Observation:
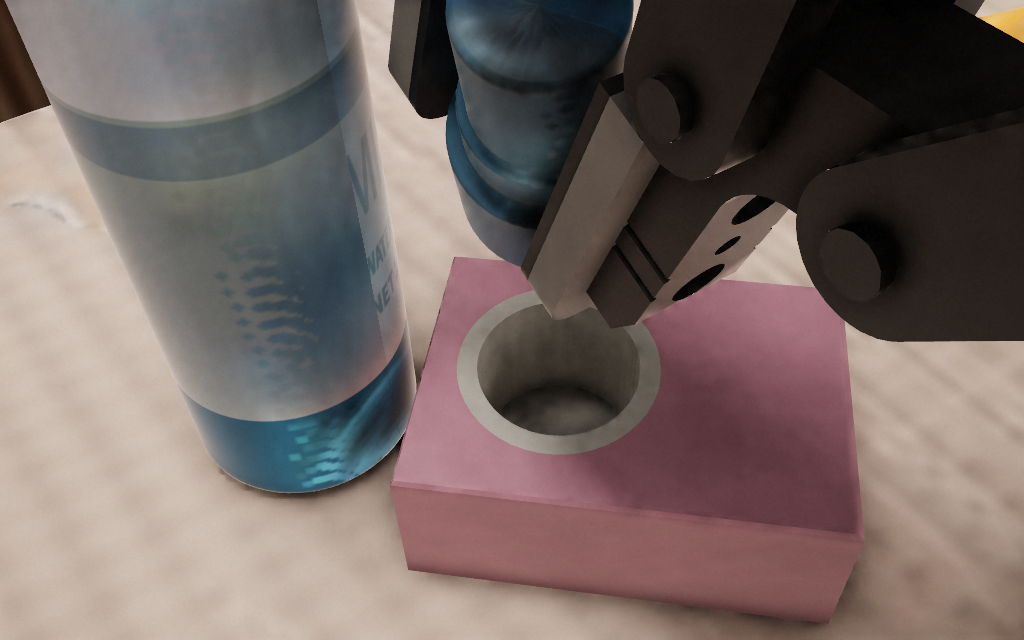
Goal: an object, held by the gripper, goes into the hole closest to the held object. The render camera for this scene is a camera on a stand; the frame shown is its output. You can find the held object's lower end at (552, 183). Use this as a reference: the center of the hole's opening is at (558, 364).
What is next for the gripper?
Tilt the object's upper end 26° farther from the camera, pivoting on its bottom. Move the object 1 mm right and 4 mm closer to the camera. Then push it straight in.
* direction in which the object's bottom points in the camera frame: [0.07, 0.29, 0.95]
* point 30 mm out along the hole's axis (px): (559, 213)
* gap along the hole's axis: 32 mm
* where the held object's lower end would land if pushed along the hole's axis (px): (552, 345)
